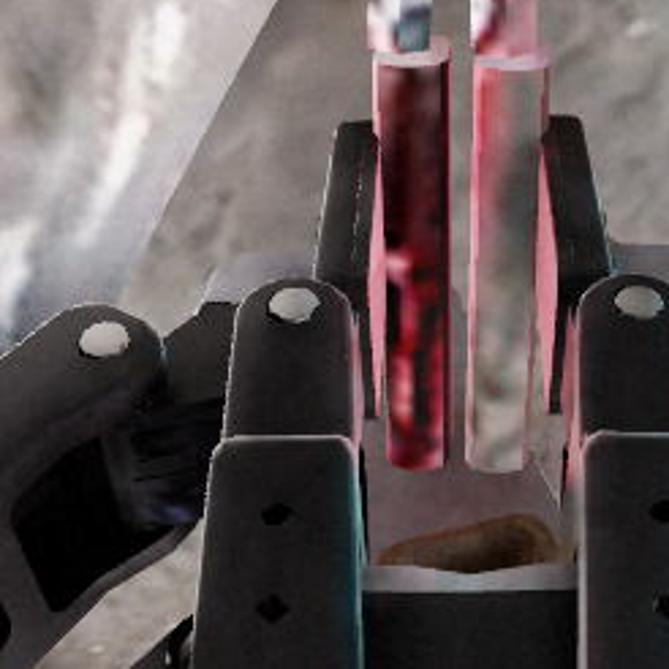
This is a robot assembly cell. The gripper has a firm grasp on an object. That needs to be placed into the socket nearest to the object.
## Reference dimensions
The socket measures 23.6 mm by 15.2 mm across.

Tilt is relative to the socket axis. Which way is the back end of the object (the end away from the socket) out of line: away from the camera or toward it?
Away from the camera

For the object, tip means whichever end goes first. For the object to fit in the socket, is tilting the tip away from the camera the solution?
Yes

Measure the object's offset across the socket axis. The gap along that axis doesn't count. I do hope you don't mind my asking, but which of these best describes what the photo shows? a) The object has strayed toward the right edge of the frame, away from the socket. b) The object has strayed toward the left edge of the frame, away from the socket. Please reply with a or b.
b

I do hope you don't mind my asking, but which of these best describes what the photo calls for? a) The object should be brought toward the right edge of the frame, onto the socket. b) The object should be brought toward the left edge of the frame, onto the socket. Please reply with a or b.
a

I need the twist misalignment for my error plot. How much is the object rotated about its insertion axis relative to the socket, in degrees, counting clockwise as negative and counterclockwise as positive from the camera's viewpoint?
-18.3°

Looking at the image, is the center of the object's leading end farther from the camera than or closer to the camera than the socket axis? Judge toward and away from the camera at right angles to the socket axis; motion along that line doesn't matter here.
Farther

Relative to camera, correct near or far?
Near
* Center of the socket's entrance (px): (473, 573)
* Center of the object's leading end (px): (458, 444)
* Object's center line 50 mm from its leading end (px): (462, 147)
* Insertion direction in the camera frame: [0.01, 0.83, 0.55]
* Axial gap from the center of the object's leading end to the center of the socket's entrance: 0.0156 m
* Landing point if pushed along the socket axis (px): (457, 504)
